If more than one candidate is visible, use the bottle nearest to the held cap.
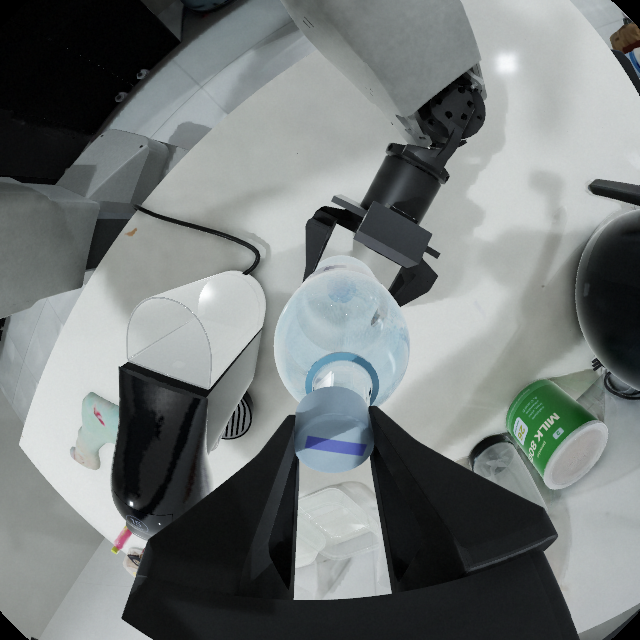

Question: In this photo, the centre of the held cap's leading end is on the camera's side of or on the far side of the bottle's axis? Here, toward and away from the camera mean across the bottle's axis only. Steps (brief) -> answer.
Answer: Leading end at x=332, y=417, bottle at x=342, y=410
Gap along the axis ≈ 2.1 mm
Pushed straight on, it lands at x=332, y=414
Its miss has a component of 5.1 px away from the camera
Scale that way ≈ 2.13 px/mm
Offset = 5.1 / 2.13 = 2.4 mm
Answer: Far side
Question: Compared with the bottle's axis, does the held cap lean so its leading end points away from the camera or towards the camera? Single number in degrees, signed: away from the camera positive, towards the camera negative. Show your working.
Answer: If it were straight, the held cap would be seen about 34° from end-on
It's seen about 36° from end-on
Its back end leans 36 - 34 = 2° away from the camera, so its leading end points towards the camera
Answer: -2
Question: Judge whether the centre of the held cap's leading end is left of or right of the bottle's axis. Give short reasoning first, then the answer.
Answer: Leading end at x=332, y=417, bottle at x=342, y=410
Gap along the axis ≈ 2.1 mm
Pushed straight on, it lands at x=332, y=414
Its miss has a component of 9.5 px left
Scale that way ≈ 2.58 px/mm
Offset = 9.5 / 2.58 = 3.7 mm
Answer: Left
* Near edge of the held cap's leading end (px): x=333, y=386
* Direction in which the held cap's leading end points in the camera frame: [-0.01, -0.30, 0.95]
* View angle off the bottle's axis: 33 degrees
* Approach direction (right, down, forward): [0.07, -0.27, 0.96]
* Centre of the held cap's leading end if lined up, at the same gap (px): x=342, y=413
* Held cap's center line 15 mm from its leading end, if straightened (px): x=330, y=442
